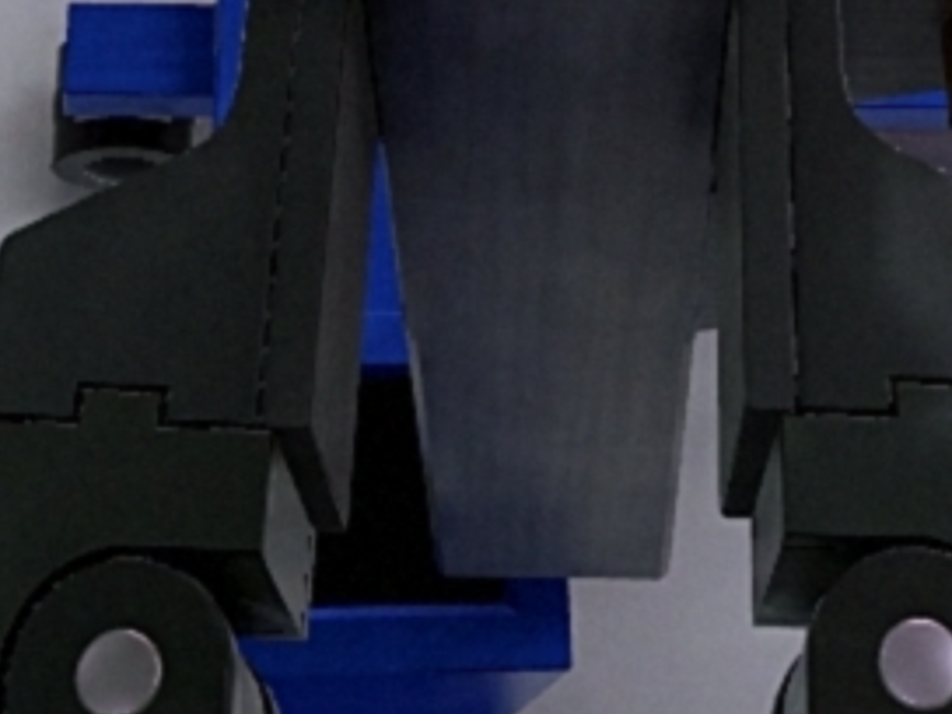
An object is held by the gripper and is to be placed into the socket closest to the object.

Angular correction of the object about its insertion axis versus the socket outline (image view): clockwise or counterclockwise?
counterclockwise

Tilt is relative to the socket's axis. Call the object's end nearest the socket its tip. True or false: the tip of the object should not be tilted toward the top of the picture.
False

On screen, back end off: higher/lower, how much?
Higher, 9°

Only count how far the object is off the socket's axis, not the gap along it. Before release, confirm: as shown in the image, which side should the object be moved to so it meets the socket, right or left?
Left

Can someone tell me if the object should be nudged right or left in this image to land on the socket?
It should be nudged left.

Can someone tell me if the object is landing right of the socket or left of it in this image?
It's landing right of it.

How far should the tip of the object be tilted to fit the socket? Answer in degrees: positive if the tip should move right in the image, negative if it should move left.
-9°

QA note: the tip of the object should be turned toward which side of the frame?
Left
